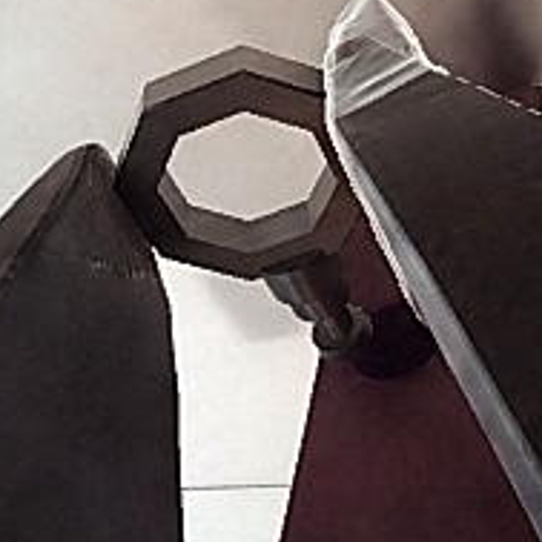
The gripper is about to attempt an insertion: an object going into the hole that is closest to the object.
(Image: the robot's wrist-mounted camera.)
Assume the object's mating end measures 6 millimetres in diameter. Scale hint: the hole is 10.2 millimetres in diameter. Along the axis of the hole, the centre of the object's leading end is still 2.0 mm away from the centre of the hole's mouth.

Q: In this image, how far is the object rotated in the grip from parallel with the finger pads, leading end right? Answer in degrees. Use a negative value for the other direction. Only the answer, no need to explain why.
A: 0

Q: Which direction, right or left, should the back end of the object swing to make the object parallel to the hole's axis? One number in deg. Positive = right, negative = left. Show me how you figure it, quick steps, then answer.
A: Leading end at (353, 351)
30 mm back along its center line: (227, 136)
If it were straight, that would be at (222, 138)
The difference has a component of 5.3 px right
At about 11.97 px/mm, that's 5.3 / 11.97 = 0.4 mm
Its back end leans asin(0.4 / 30) = 1° that way, so its leading end points left
Answer: -1

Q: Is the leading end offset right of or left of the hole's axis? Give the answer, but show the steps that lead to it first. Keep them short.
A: Leading end at (353, 351), hole at (395, 339)
Gap along the axis ≈ 2.0 mm
Pushed straight in, it lands at (360, 362)
Its miss has a component of 41.5 px left
Scale that way ≈ 9.73 px/mm
Offset = 41.5 / 9.73 = 4.3 mm
Answer: Left

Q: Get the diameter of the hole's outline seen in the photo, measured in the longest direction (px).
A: 98 px

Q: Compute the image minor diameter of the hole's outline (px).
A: 70 px

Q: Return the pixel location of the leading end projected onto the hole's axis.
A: (388, 328)

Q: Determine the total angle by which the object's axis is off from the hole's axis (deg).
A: 1 deg
